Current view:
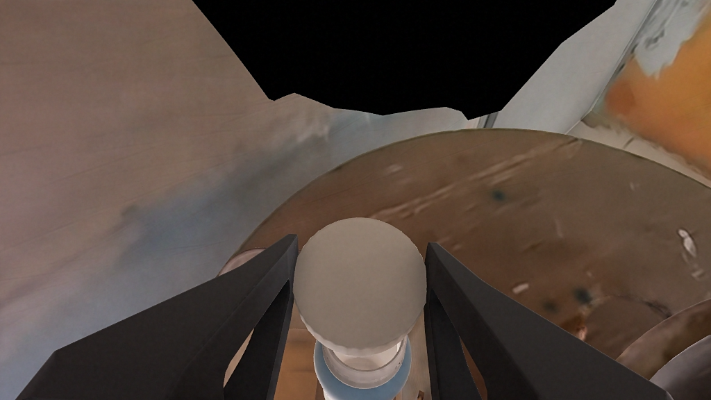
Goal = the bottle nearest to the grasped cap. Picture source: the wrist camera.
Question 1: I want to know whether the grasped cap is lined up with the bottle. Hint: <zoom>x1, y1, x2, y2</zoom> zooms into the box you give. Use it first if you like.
<zoom>240, 180, 460, 400</zoom>
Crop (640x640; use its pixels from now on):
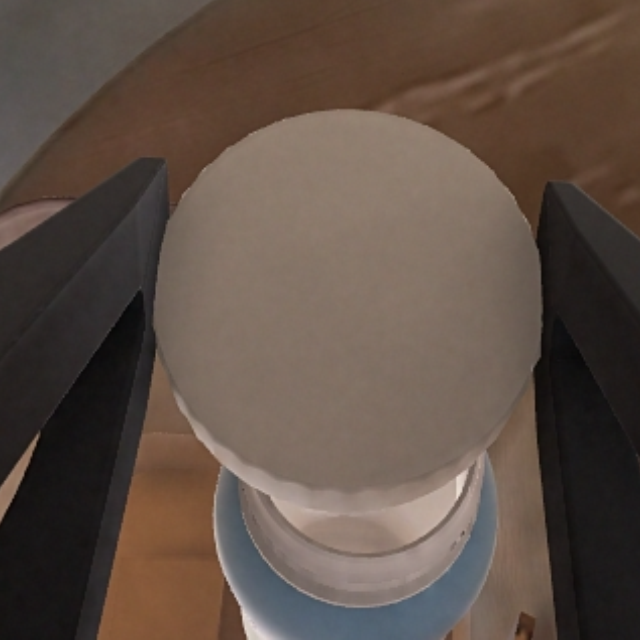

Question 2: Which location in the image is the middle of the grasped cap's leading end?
(346,322)

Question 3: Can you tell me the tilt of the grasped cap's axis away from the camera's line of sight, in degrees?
16.6°

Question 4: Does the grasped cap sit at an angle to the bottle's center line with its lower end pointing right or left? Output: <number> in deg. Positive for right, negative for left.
-0.5

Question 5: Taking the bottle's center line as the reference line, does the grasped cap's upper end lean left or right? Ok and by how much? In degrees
right, 0.5°

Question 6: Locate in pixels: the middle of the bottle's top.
(363,438)

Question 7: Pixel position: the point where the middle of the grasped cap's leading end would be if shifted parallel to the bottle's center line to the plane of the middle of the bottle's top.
(338,451)

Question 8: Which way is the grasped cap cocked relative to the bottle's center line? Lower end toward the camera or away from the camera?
away

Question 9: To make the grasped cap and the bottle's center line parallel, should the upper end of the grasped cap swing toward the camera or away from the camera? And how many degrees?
away, 5.7°

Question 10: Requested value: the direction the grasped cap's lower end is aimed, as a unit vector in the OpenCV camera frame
[-0.01, 0.48, 0.88]

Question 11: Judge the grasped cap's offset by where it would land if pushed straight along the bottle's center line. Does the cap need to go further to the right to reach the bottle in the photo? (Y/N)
Y

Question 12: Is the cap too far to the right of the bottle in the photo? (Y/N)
N

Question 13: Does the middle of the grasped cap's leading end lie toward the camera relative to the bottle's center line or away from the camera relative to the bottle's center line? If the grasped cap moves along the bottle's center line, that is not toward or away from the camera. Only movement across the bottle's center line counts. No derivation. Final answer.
toward

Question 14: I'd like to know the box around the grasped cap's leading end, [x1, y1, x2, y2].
[164, 156, 526, 513]
